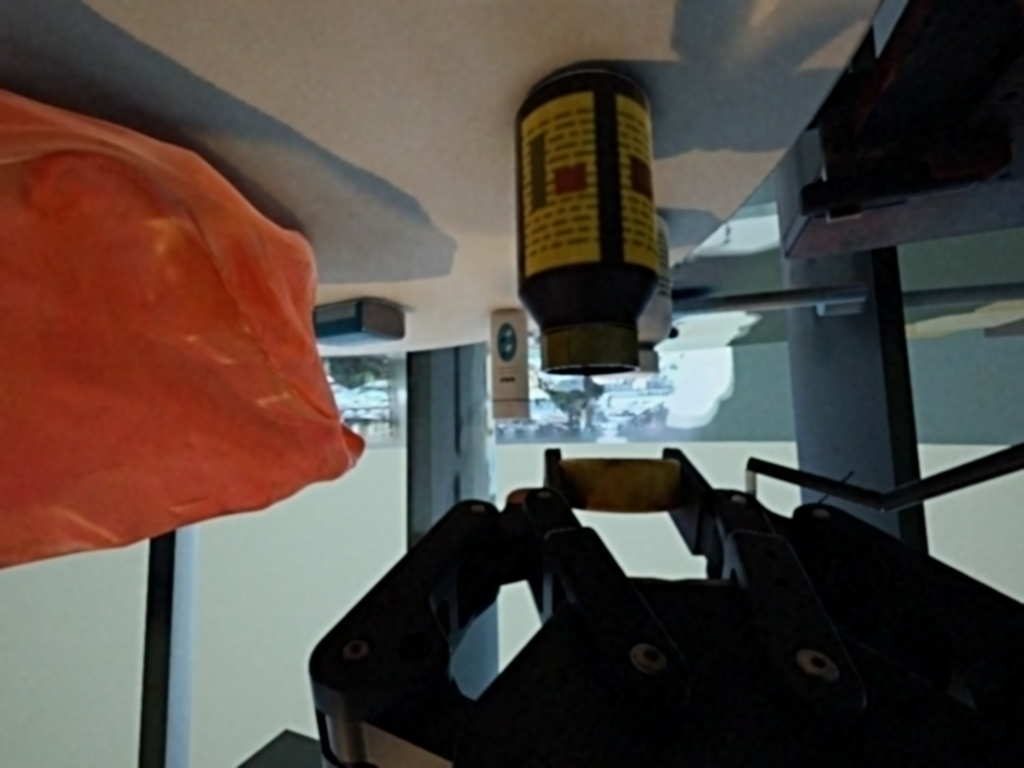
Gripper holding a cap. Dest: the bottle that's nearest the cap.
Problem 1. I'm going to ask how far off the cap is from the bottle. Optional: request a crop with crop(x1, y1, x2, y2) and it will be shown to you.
crop(390, 270, 680, 560)
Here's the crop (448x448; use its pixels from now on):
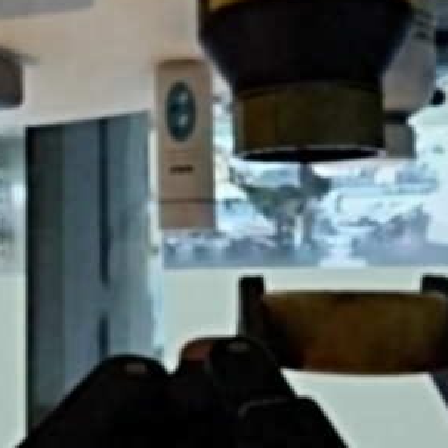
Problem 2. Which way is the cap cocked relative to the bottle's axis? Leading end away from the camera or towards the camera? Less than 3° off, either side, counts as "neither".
away
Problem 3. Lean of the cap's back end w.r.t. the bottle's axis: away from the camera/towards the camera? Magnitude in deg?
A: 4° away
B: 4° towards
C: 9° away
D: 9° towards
B
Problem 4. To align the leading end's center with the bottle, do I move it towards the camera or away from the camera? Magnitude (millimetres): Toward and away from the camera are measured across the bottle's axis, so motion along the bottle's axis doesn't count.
Unclear from this view: probably between 3 mm towards and 11 mm away. A closer look or another angle would help.
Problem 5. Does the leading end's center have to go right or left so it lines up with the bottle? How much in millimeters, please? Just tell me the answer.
8 mm left
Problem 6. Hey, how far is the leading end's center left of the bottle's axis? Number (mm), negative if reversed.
-8
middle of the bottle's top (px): (308, 157)
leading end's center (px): (350, 290)
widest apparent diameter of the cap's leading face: 188 px
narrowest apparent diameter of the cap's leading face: 5 px
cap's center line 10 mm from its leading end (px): (351, 335)
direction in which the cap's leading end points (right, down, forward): [0.01, -0.99, 0.15]
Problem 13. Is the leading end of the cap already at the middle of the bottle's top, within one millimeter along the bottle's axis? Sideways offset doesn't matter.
no
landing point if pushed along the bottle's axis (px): (344, 155)
